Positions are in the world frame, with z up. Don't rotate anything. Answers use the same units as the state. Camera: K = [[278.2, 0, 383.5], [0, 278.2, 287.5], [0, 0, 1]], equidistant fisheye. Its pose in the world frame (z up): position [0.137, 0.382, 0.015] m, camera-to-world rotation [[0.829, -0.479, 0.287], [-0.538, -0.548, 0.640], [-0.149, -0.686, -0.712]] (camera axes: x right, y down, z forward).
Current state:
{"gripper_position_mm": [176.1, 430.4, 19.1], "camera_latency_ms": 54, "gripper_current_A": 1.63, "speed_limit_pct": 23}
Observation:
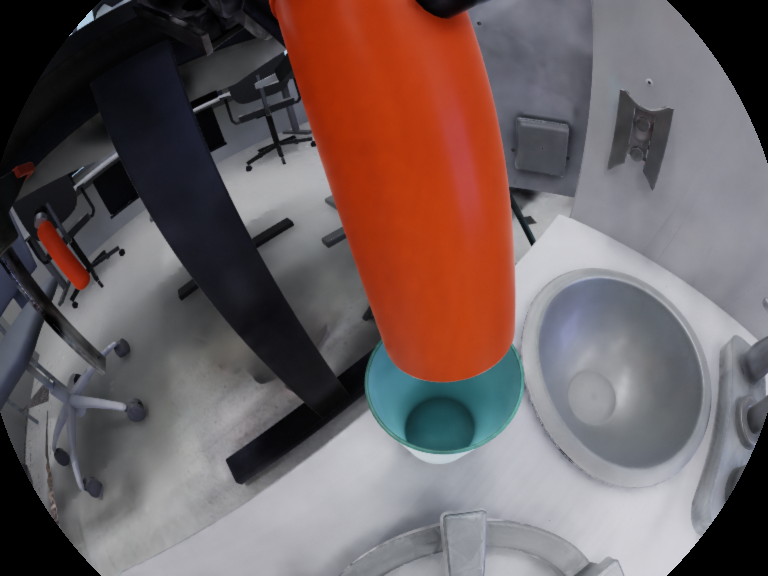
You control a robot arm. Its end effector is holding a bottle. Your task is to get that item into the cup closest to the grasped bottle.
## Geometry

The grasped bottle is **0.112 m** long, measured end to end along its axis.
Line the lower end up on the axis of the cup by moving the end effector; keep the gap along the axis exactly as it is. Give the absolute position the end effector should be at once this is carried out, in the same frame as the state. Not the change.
[171.9, 426.6, 19.1]
